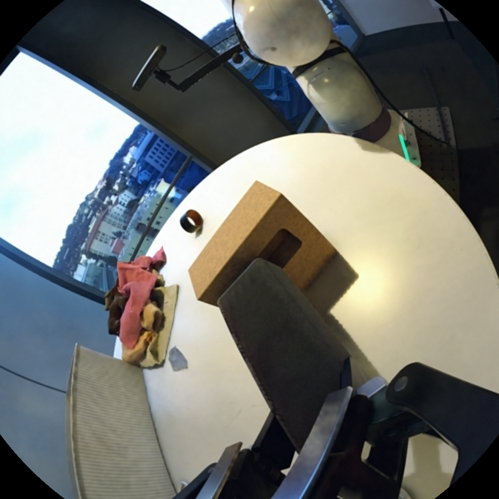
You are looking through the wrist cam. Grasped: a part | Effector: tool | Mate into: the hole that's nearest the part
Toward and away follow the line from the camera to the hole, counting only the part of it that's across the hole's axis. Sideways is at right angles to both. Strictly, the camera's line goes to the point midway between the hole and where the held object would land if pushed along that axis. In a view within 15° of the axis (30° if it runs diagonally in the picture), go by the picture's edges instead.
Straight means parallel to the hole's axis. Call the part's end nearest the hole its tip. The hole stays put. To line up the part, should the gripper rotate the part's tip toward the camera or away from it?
Rotate the tip 7° away from the camera.
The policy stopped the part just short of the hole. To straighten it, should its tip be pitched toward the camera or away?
Its tip should be pitched away from the camera.
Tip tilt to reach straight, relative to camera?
7° away from the camera.
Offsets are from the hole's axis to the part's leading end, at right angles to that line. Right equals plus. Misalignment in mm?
-27.7 mm
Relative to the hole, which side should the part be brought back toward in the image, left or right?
Right
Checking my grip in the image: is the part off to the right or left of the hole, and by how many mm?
Left, 27.7 mm
